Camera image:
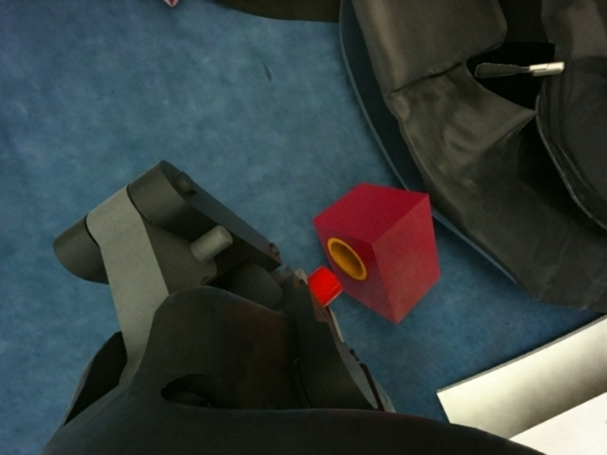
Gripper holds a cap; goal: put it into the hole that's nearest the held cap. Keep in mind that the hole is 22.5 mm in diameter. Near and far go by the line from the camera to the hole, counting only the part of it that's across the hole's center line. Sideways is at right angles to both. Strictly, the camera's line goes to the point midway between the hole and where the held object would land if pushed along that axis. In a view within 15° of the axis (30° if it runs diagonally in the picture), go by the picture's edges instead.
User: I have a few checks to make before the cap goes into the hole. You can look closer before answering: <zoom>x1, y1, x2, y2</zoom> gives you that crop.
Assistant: <zoom>290, 230, 390, 330</zoom>
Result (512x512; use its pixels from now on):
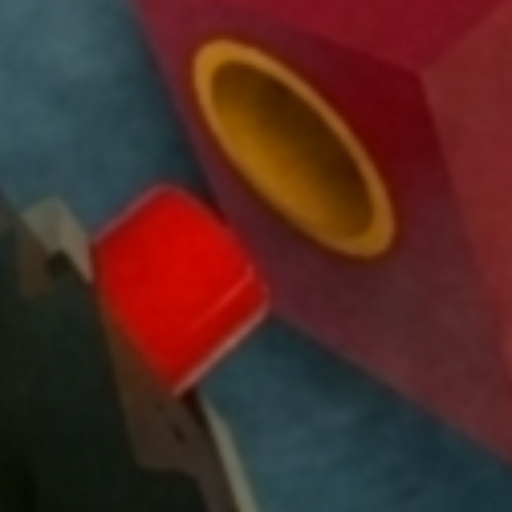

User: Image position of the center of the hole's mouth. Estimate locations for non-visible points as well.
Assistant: [288, 150]

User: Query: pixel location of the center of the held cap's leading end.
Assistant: [211, 248]

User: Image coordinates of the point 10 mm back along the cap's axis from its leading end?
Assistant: [142, 308]

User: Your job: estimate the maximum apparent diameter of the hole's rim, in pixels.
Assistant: 223

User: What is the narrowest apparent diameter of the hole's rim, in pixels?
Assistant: 89

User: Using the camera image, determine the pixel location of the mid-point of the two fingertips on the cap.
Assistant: [56, 386]

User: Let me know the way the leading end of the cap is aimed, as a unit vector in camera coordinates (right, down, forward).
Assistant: [0.75, -0.57, 0.34]

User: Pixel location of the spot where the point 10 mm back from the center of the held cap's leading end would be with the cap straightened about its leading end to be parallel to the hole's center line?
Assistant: [143, 308]

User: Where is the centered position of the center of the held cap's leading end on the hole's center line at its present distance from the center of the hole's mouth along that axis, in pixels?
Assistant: [221, 208]

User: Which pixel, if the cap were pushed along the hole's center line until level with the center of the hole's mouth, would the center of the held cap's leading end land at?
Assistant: [274, 193]

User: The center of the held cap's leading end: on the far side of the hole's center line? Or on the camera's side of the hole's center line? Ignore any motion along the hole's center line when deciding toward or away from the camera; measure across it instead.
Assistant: far side

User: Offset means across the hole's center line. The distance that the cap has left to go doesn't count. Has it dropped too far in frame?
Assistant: Yes

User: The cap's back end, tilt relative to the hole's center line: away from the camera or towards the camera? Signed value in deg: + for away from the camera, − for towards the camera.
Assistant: 1
